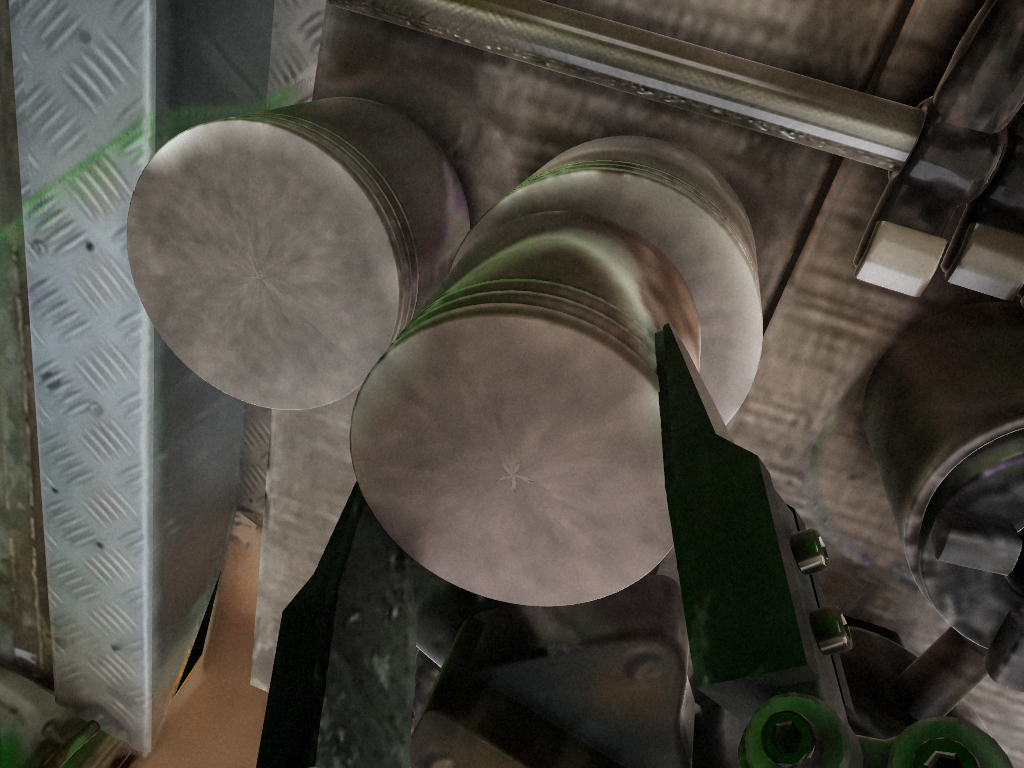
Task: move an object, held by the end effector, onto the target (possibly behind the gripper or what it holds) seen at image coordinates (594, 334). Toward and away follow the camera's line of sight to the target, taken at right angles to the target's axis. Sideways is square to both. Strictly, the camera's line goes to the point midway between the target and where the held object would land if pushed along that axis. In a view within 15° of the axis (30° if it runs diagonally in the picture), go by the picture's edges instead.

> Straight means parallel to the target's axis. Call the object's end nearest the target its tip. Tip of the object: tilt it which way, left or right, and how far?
3° to the right
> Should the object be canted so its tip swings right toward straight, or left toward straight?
Right
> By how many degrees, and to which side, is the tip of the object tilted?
3° to the left
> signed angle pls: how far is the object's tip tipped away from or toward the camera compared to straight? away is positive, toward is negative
-4°
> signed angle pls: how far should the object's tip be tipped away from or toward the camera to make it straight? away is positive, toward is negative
+4°
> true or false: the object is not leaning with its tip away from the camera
true
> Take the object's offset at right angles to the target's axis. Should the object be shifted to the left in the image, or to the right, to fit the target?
It should be shifted to the right.
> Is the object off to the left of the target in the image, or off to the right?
It's off to the left.
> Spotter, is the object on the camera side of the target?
Yes
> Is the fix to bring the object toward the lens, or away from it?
Away from the lens, 4.8 mm.
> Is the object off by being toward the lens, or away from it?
Toward the lens, 4.8 mm.
